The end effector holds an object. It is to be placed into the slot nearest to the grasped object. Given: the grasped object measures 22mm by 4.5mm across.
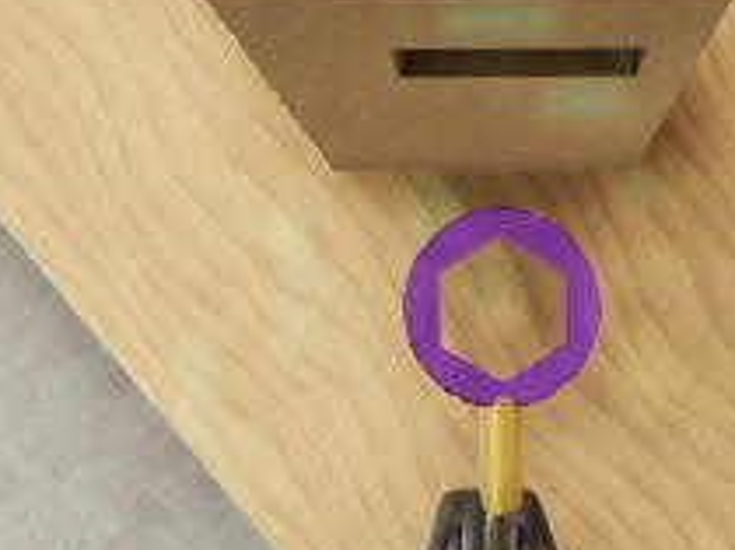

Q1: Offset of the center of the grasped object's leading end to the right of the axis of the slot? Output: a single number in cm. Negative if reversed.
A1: -0.2

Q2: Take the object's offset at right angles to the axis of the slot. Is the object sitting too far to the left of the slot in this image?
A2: Yes

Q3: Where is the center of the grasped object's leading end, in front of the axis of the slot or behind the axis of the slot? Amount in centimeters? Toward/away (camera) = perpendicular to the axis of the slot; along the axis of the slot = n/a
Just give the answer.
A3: 0.9 cm behind

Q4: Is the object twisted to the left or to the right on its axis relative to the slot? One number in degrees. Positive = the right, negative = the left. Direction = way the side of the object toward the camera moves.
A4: 7

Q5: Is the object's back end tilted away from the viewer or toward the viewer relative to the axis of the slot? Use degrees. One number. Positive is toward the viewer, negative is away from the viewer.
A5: 1

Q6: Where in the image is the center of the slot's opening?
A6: [517, 63]

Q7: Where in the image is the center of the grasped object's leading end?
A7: [500, 211]

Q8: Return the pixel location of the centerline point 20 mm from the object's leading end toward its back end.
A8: [500, 391]

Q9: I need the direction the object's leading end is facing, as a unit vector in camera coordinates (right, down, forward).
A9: [0.00, -1.00, -0.06]

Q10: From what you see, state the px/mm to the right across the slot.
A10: 10.0

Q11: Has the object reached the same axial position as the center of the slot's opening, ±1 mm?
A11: no

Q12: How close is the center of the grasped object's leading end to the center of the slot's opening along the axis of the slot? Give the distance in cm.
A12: 1.3 cm

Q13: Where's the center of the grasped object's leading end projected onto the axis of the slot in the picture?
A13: [516, 191]

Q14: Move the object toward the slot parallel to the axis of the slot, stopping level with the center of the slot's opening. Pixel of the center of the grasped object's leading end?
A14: [501, 96]

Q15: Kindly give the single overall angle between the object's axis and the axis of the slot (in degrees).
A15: 1
